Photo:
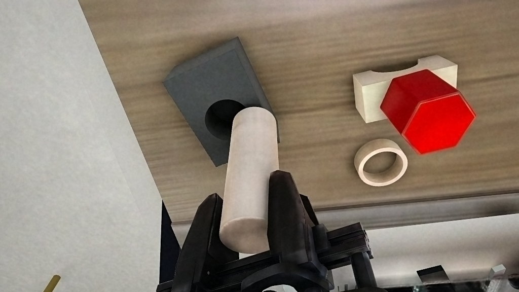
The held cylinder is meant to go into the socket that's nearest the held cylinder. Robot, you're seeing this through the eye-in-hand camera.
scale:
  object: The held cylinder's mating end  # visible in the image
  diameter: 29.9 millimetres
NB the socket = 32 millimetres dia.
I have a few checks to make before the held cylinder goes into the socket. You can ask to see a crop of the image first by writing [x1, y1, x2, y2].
[130, 62, 360, 292]
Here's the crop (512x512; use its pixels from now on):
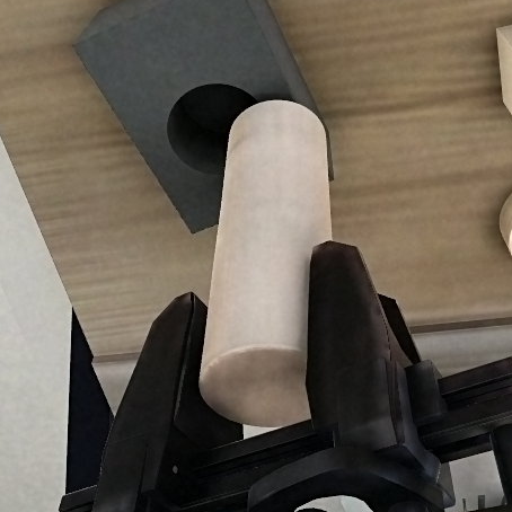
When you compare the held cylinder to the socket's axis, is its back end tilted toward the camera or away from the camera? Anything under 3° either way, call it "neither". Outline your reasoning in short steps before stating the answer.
Leading end at [277, 139]
50 mm back along its center line: [272, 256]
If it were straight, that would be at [274, 233]
The difference has a component of 25.0 px away from the camera
At about 3.28 px/mm, that's 25.0 / 3.28 = 7.6 mm
Its back end leans asin(7.6 / 50) = 9° that way, so its leading end points toward the camera
=> Away
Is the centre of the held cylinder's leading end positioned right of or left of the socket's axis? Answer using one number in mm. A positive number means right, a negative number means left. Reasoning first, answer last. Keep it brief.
Leading end at [277, 139], socket at [218, 131]
Gap along the axis ≈ 3.3 mm
Pushed straight in, it lands at [277, 134]
Its miss has a component of 59.2 px right
Scale that way ≈ 3.23 px/mm
Offset = 59.2 / 3.23 = 18.3 mm
=> 18.3
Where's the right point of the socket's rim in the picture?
[269, 137]
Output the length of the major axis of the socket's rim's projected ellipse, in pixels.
103 px
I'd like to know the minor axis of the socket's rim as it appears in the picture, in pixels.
91 px
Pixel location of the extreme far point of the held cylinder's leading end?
[272, 176]
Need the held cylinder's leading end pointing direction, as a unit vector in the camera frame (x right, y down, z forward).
[0.02, -0.64, 0.77]
